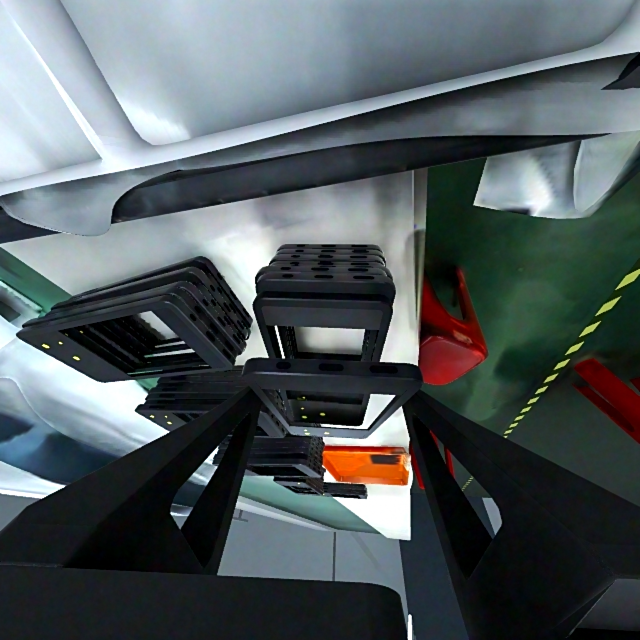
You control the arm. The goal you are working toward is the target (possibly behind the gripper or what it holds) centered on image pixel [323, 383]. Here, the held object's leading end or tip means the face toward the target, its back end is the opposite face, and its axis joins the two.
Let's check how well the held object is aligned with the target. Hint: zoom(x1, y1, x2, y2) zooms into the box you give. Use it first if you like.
zoom(150, 180, 510, 540)
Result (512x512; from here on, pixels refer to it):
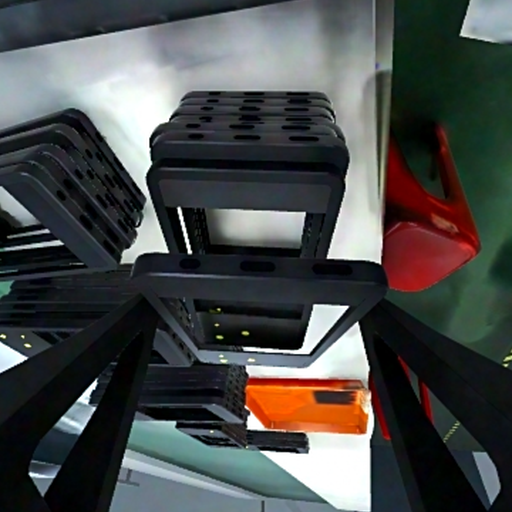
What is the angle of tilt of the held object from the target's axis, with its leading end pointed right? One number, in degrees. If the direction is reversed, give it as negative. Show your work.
Leading end at (255, 326)
10 mm back along its center line: (254, 348)
If it were straight, that would be at (254, 347)
The difference has a component of 0.7 px right
At about 2.09 px/mm, that's 0.7 / 2.09 = 0.3 mm
Its back end leans asin(0.3 / 10) = 2° that way, so its leading end points left
Answer: -2
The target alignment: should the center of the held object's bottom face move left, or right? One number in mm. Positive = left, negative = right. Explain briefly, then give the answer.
Leading end at (255, 326), target at (246, 289)
Gap along the axis ≈ 18.6 mm
Pushed straight on, it lands at (257, 292)
Its miss has a component of 10.7 px right
Scale that way ≈ 1.84 px/mm
Offset = 10.7 / 1.84 = 5.8 mm
Answer: 5.8
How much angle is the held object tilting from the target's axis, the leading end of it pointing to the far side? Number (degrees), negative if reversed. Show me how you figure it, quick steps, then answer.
Leading end at (255, 326)
10 mm back along its center line: (254, 348)
If it were straight, that would be at (254, 347)
The difference has a component of 1.4 px to the far side
At about 0.8 px/mm, that's 1.4 / 0.8 = 1.7 mm
Its back end leans asin(1.7 / 10) = 10° that way, so its leading end points to the near side
Answer: -10
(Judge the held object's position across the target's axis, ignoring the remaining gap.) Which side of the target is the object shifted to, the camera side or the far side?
The far side, 2.6 mm.
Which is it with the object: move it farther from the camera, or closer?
Move it closer to the camera, 2.6 mm.
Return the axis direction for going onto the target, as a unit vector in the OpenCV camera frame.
[0.09, -0.69, 0.72]
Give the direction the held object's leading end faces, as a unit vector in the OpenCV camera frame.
[0.05, -0.81, 0.59]
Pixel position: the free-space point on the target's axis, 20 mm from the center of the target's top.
(243, 325)
